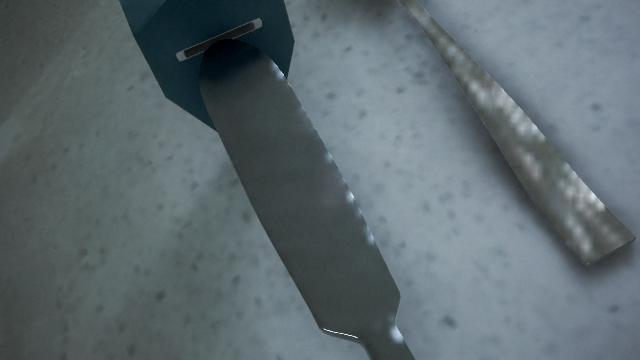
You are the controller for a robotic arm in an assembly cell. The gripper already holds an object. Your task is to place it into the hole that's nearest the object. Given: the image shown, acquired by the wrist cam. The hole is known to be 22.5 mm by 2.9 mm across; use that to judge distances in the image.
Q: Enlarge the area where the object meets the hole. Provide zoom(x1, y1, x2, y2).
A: zoom(110, 0, 340, 230)
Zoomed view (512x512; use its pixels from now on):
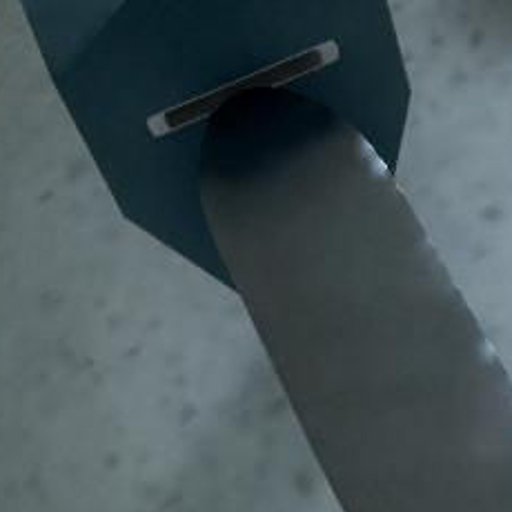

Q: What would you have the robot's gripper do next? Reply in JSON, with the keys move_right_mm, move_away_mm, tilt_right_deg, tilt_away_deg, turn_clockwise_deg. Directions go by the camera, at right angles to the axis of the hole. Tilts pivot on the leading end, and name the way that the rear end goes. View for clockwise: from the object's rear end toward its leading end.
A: {"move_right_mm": 0.2, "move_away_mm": 0.2, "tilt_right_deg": 0, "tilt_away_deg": -4, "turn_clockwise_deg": -7}
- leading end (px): [244, 92]
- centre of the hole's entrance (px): [244, 88]
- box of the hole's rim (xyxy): [161, 46, 325, 130]
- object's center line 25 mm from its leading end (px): [311, 221]
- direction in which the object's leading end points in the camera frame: [-0.41, -0.74, 0.54]
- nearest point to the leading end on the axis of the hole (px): [246, 93]
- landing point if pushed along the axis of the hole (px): [242, 88]
